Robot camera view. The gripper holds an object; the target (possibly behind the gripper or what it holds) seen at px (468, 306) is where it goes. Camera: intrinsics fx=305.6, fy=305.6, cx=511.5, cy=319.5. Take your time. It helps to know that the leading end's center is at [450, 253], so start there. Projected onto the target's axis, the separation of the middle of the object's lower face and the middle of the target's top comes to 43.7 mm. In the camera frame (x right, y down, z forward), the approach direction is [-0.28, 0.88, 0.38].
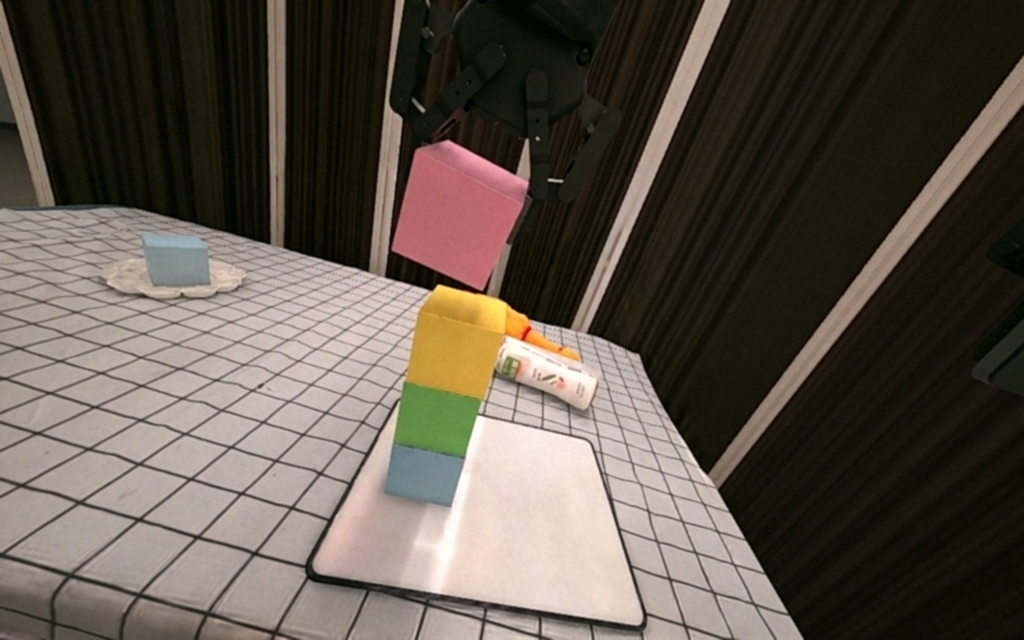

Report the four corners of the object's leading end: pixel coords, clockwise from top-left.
[390, 250], [424, 220], [495, 254], [482, 291]

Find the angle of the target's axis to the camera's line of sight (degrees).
68°

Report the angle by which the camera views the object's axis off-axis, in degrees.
63°

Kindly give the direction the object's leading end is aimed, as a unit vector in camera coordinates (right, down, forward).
[-0.42, 0.72, 0.55]

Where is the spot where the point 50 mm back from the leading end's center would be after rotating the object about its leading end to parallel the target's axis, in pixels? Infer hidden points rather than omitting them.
[464, 188]

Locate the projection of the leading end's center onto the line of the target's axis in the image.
[479, 259]

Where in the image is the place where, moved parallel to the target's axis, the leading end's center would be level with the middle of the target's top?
[440, 301]

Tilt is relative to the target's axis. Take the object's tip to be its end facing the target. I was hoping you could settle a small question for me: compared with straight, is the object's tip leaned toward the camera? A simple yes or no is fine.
No

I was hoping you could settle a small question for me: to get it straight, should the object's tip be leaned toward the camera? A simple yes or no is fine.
Yes

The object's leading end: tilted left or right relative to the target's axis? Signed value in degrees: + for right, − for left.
-8

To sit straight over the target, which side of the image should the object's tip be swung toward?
Right

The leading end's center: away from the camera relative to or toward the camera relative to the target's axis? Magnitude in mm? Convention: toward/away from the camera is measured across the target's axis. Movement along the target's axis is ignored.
Hard to tell from this view: somewhere between 9.0 mm toward and 2.0 mm away. I'd look again from closer, or from another side.

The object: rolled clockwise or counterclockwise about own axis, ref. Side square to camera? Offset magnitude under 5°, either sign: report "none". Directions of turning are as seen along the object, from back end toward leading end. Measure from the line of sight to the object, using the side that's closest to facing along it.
Clockwise

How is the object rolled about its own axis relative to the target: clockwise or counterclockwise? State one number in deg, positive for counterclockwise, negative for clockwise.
-1
